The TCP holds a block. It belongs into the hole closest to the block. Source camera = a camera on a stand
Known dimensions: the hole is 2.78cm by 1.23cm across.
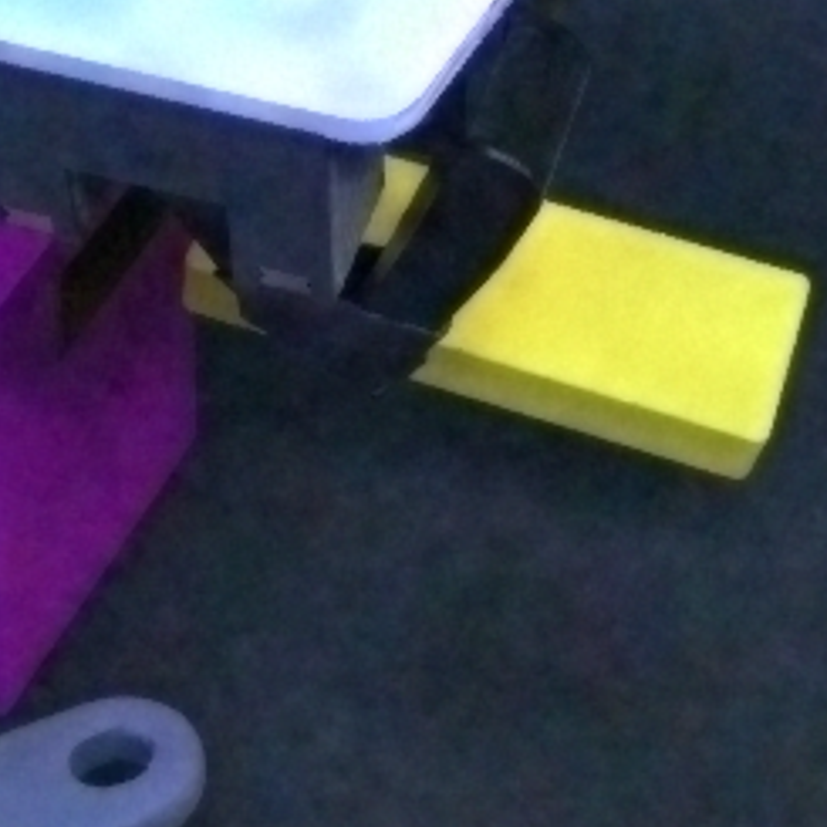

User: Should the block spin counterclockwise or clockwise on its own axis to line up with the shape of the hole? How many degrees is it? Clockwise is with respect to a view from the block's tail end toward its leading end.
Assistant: 12° clockwise
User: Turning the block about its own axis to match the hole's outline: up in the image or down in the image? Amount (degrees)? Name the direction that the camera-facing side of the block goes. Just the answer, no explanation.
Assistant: 12° up
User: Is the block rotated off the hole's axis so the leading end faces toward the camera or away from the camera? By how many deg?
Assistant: 8° toward
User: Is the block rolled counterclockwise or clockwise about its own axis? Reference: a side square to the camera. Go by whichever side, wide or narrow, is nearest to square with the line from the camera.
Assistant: clockwise
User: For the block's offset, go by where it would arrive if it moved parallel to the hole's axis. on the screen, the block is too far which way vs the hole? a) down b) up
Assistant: b
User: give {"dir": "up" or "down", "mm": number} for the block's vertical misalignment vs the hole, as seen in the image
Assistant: {"dir": "up", "mm": 8.2}
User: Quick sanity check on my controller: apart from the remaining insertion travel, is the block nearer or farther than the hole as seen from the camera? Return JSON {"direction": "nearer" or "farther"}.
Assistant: {"direction": "farther"}
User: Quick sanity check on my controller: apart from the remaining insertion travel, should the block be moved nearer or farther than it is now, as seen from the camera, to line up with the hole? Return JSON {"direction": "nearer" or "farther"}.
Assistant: {"direction": "nearer"}
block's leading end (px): x=213, y=210
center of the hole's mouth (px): x=113, y=248
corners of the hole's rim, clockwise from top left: x=161, y=145, x=164, y=221, x=64, y=354, x=59, y=278
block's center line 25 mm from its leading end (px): x=395, y=264
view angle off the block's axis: 78°
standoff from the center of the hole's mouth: 4.1 mm
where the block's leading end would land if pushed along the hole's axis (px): x=185, y=202
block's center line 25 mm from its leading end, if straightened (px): x=390, y=262
